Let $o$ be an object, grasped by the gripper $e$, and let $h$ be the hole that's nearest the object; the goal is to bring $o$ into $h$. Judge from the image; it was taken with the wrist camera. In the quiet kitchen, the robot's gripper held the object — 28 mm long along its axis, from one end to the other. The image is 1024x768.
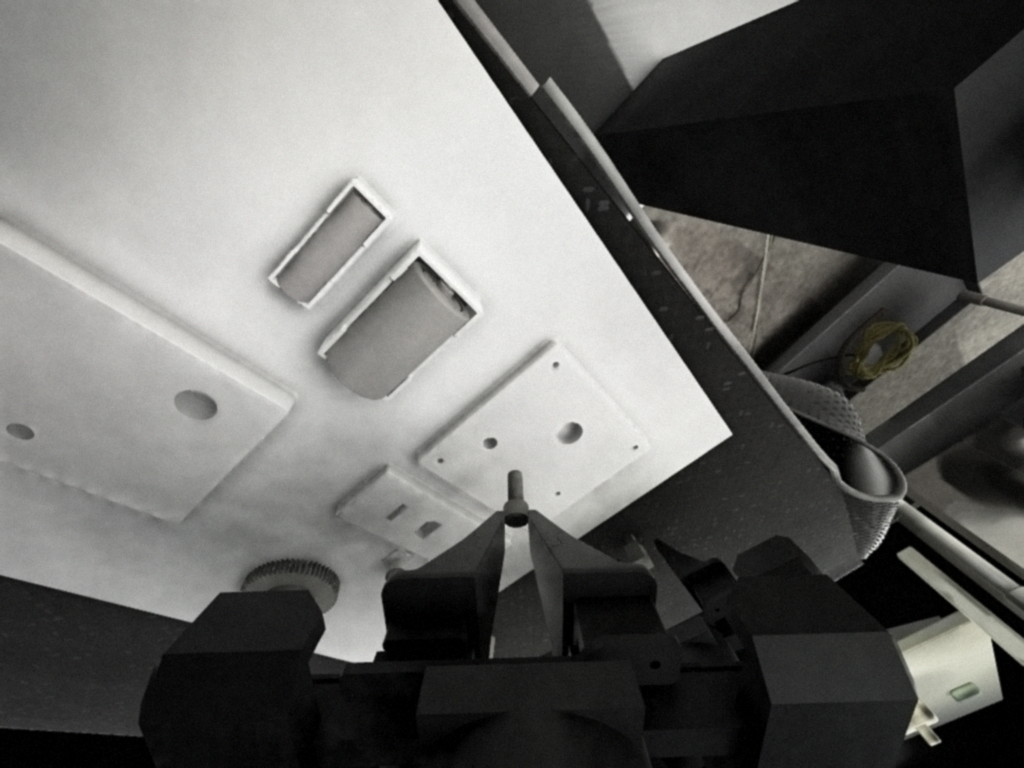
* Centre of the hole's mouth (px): (489, 443)
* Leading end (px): (514, 474)
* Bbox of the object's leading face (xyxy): [507, 469, 522, 479]
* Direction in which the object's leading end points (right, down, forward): [-0.02, -0.58, 0.81]
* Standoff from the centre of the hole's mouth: 27.4 mm
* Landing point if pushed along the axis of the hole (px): (506, 442)

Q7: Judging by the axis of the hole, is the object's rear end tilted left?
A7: Yes

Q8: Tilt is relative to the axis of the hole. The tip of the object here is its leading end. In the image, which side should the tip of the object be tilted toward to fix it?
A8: Left

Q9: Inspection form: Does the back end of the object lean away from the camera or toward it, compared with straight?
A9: The back end leans 3° away from the camera.

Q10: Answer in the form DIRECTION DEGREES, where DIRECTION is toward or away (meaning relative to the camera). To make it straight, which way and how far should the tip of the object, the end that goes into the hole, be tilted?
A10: away 3

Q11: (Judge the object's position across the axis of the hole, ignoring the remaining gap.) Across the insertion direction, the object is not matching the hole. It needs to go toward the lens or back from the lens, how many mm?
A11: Toward the lens, 2.2 mm.

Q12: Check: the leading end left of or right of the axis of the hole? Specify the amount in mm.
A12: 10.1 mm right

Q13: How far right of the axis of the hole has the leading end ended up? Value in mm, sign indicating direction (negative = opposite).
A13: 10.1
